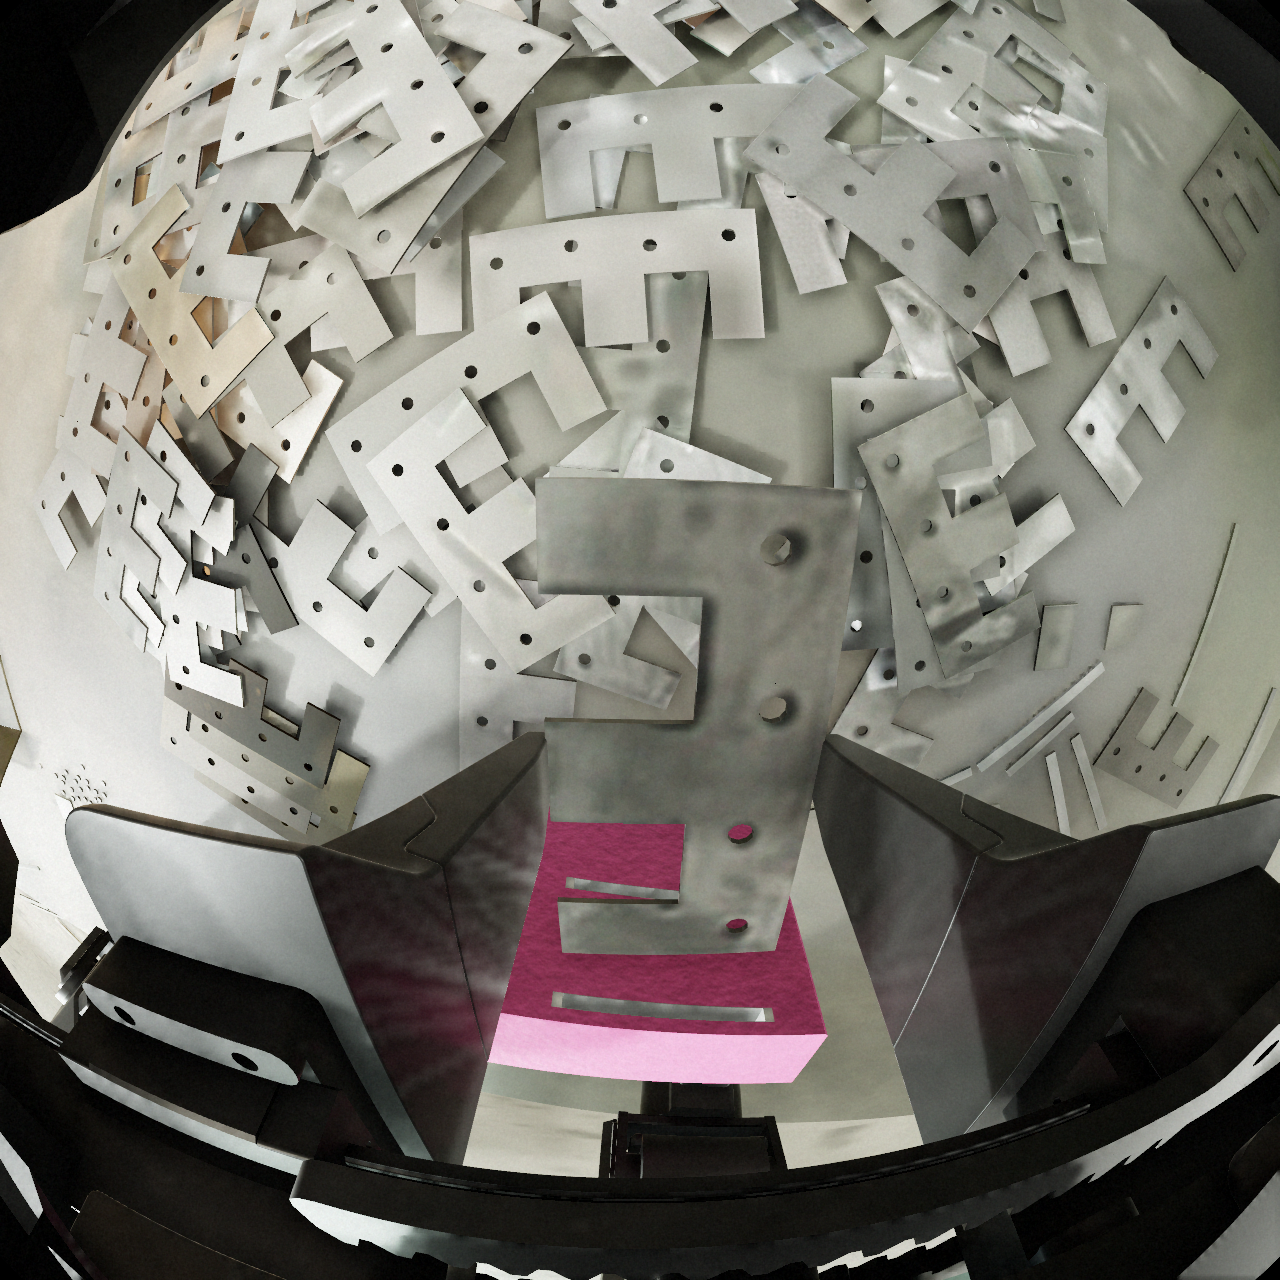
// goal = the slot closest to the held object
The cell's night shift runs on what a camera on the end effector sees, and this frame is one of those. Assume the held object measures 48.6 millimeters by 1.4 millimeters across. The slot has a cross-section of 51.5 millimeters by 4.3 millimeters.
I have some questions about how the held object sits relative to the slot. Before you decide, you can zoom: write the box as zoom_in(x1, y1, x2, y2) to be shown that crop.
zoom_in(260, 410, 1020, 1170)
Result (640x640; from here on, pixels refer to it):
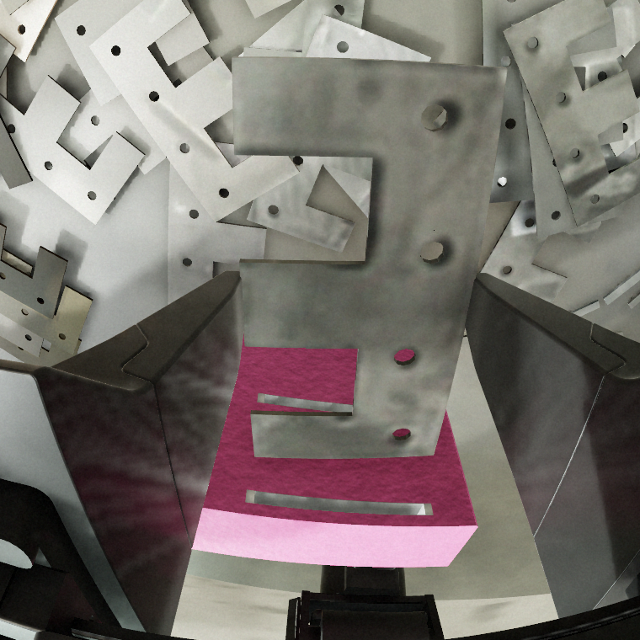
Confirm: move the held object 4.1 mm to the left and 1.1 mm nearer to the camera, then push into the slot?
Not yet. That move goes the wrong way. Swing the held object's tail end 8.1 degrees to the right and 3.7 degrees further from the camera, pivoting on its leading end. Move the held object 4.1 mm to the right and 1.1 mm nearer to the camera. Then slide it straight in.
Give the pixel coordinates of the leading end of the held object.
(345, 456)
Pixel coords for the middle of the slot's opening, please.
(341, 505)
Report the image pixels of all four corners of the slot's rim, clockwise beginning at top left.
(255, 491), (423, 503), (425, 514), (253, 502)
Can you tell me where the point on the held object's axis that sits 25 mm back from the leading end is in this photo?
(350, 393)
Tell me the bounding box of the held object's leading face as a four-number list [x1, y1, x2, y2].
[254, 451, 433, 456]
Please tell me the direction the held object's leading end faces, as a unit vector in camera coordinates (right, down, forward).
[-0.02, 0.92, 0.39]
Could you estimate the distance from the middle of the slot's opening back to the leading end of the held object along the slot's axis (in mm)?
21.4
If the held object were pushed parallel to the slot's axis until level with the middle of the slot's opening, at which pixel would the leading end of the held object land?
(329, 498)
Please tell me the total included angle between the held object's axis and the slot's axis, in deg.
8.9
